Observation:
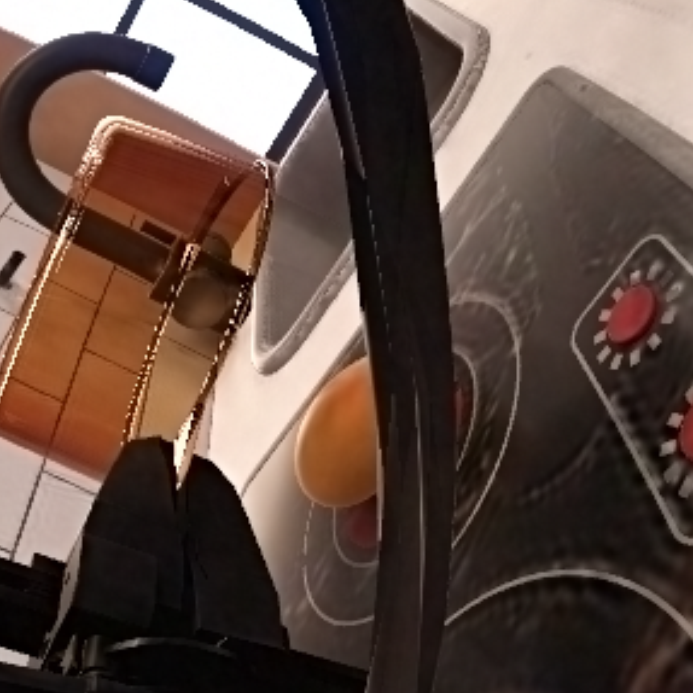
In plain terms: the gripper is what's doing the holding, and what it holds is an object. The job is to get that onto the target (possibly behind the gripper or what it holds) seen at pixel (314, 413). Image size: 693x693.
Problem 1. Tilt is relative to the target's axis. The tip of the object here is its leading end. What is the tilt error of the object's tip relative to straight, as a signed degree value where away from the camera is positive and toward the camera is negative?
+1.5°
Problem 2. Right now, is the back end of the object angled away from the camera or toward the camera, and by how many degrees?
Toward the camera, 1.5 degrees
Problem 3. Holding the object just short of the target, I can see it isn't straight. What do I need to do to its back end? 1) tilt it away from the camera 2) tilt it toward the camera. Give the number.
1
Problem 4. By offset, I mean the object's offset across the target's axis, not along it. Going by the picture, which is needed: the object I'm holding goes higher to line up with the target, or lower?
lower
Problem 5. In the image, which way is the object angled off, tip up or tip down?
Tip up
